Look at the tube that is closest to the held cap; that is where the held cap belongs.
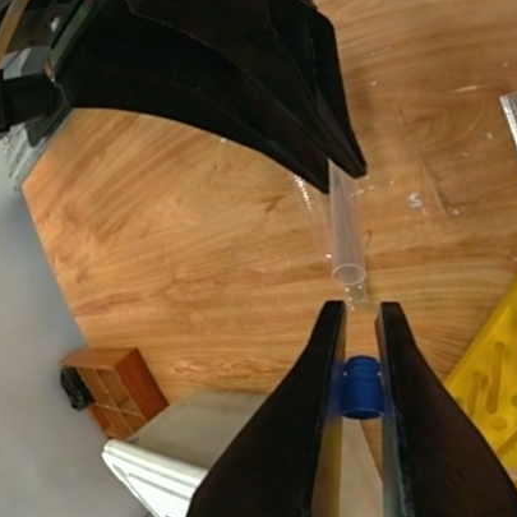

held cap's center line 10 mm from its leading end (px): (362, 392)
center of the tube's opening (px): (349, 275)
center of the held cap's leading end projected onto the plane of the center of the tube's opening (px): (354, 267)

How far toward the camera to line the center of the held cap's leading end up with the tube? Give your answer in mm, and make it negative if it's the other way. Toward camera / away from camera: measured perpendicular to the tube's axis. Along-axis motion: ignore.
-4

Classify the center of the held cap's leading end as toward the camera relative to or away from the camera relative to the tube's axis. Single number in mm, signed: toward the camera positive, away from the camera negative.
4
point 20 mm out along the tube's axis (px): (352, 324)
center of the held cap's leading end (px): (362, 360)
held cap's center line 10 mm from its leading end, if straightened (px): (364, 392)
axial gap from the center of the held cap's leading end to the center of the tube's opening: 35 mm

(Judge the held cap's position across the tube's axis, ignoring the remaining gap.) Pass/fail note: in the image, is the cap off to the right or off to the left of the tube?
Off to the right

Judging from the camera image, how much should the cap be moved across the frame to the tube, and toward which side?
2 mm toward the left

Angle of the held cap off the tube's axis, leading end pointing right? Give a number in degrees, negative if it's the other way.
4

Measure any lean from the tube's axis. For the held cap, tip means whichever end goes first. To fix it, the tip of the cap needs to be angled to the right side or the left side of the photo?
It needs to be angled to the left side.
